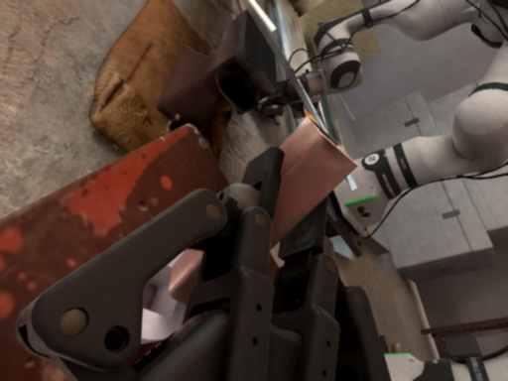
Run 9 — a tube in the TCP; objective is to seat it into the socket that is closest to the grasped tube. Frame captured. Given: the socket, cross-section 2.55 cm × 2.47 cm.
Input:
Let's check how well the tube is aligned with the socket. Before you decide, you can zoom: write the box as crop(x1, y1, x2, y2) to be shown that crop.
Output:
crop(70, 200, 230, 360)
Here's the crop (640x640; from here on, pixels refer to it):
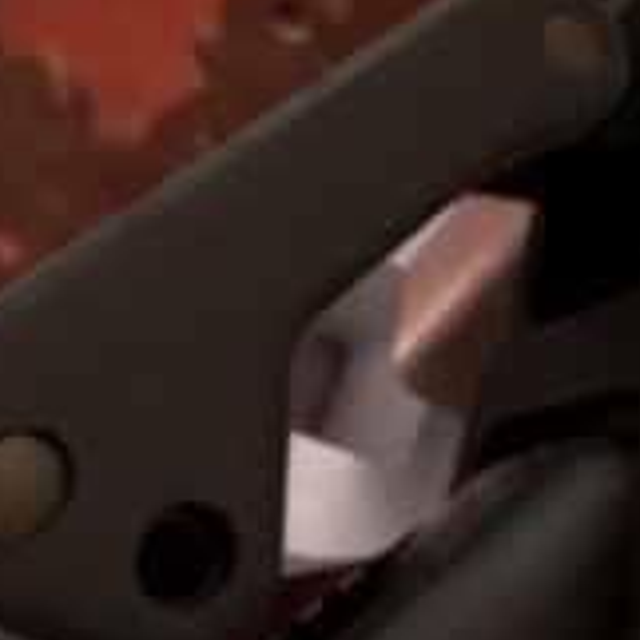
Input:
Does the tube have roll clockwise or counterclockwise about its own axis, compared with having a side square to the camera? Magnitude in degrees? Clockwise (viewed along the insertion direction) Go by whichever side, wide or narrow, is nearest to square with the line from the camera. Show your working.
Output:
Across its leading end, its midline runs from (400, 312) to (548, 384)
Square to the camera, that would run from (414, 286) to (539, 413)
So it's rolled about 29° counterclockwise
So: 29° counterclockwise
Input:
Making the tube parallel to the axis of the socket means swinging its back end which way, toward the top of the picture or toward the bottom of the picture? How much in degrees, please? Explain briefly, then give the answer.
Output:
Leading end at (476, 349)
10 mm back along its center line: (520, 304)
If it were straight, that would be at (513, 334)
The difference has a component of 25.3 px toward the top of the picture
At about 7.75 px/mm, that's 25.3 / 7.75 = 3.3 mm
Its back end leans asin(3.3 / 10) = 19° that way, so its leading end points toward the bottom of the picture
So: 19° down
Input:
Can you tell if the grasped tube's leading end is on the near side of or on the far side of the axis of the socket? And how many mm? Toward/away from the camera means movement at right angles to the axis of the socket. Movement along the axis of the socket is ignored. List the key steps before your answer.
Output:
Leading end at (476, 349), socket at (354, 347)
Gap along the axis ≈ 9.0 mm
Pushed straight in, it lands at (445, 361)
Its miss has a component of 80.7 px to the far side
Scale that way ≈ 6.87 px/mm
Offset = 80.7 / 6.87 = 11.7 mm
So: 11.7 mm to the far side
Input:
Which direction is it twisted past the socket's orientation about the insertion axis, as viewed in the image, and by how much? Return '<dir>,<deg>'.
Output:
clockwise,2
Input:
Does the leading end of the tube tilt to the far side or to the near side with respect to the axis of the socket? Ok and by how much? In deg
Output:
20° to the near side
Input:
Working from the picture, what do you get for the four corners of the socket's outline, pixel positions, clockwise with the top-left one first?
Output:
(306, 224), (461, 293), (404, 473), (231, 409)
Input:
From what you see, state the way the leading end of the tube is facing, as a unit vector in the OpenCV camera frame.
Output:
[-0.64, 0.69, 0.32]
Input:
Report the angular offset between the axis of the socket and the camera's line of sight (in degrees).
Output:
26
